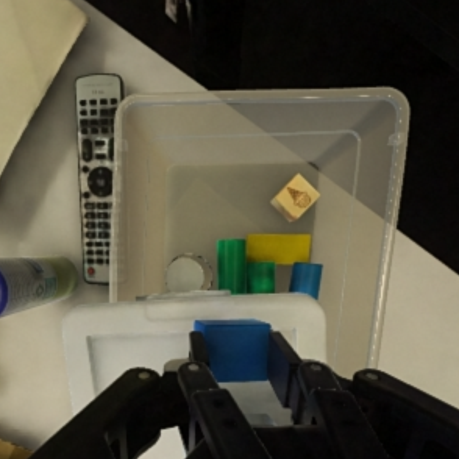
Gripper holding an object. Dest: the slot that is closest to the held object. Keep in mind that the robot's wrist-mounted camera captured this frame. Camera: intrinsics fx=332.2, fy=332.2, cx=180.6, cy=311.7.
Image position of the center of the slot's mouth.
(240, 422)
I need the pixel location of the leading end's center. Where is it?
(229, 377)
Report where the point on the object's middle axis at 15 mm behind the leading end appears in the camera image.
(230, 349)
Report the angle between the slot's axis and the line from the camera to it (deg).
62
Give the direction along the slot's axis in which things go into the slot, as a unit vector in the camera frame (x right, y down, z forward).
[-0.01, 0.98, 0.18]
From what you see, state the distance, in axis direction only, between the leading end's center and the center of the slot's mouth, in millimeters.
21.9
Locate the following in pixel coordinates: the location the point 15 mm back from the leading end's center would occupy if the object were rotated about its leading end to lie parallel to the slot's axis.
(230, 349)
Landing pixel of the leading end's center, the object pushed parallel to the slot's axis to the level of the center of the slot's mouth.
(227, 416)
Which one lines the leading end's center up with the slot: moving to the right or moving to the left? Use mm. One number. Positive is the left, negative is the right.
-6.7
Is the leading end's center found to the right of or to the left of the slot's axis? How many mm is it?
6.7 mm left
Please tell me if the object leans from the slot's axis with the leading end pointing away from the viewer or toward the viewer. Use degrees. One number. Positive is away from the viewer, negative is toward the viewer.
-2
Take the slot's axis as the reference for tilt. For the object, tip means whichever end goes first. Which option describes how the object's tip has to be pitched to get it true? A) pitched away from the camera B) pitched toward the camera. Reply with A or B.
A
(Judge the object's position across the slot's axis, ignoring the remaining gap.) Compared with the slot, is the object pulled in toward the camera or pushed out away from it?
Pushed out
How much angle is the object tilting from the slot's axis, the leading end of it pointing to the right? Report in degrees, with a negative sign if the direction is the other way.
0
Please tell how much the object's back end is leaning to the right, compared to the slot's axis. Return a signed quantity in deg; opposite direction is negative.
0
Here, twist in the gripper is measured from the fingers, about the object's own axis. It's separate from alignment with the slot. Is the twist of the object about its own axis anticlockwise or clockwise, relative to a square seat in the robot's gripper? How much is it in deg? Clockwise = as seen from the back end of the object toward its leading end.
7° anticlockwise
